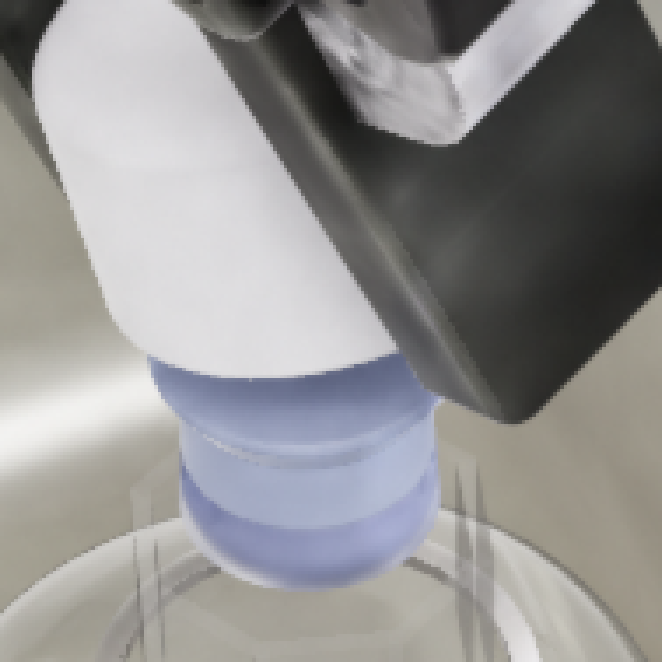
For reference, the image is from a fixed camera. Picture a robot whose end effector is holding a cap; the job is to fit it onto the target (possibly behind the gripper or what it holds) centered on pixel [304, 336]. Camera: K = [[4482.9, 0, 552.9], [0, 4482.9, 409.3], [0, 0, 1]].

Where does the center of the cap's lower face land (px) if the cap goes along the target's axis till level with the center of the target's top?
(342, 297)
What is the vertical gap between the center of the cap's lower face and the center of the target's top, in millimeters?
6.3 mm
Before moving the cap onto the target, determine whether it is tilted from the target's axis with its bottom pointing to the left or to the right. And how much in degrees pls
right, 14.5°
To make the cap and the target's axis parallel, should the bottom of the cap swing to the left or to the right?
left
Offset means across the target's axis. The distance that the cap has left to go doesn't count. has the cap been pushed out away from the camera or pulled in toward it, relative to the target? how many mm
pushed out away from the camera, 3.6 mm
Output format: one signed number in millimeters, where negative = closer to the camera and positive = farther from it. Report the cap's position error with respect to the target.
3.6
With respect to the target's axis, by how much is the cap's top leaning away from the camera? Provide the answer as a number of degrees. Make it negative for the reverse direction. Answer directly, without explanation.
+7.6
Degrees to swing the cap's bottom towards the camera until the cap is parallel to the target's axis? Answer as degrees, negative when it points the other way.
-7.6
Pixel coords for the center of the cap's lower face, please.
(340, 226)
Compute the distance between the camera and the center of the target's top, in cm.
29.4 cm
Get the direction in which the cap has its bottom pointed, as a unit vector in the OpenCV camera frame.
[0.25, 0.77, 0.59]
